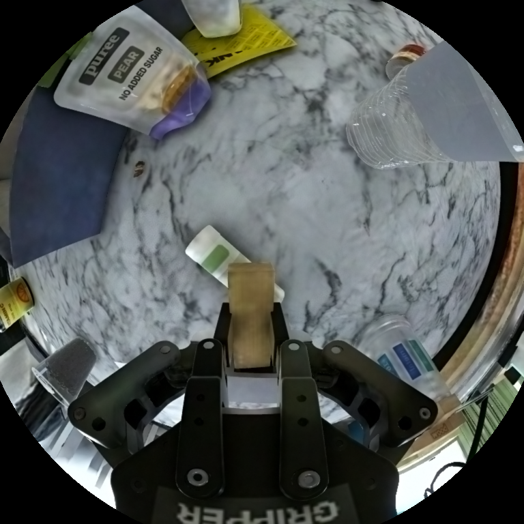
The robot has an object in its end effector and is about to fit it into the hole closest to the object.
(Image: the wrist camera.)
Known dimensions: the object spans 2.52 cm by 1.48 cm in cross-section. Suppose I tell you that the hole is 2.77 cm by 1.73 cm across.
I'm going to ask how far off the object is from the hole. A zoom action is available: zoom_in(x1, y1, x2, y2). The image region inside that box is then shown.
zoom_in(160, 250, 330, 420)
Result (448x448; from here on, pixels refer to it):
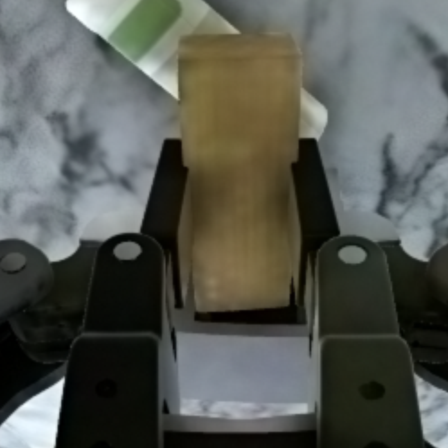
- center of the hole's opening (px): (251, 298)
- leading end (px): (240, 291)
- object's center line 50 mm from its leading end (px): (238, 144)
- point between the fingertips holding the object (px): (241, 173)
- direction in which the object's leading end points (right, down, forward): [-0.02, 0.94, 0.33]
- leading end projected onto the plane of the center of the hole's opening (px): (241, 298)

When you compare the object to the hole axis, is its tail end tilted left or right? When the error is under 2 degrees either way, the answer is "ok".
ok

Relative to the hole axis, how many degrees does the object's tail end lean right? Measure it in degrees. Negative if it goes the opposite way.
+1

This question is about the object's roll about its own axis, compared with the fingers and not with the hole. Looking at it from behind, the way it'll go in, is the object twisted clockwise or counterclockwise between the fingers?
counterclockwise

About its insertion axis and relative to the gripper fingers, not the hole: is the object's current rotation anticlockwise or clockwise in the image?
anticlockwise

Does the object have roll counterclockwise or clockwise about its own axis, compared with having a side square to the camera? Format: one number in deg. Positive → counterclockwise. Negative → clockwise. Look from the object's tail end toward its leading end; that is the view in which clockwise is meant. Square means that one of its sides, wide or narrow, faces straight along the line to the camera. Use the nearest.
+4

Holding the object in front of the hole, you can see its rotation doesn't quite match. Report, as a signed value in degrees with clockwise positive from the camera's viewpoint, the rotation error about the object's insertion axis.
-9 degrees

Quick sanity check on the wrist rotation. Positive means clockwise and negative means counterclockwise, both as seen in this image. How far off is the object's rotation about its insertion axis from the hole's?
-9°

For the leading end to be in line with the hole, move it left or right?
right

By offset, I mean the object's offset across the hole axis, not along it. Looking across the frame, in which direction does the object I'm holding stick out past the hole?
To the left.
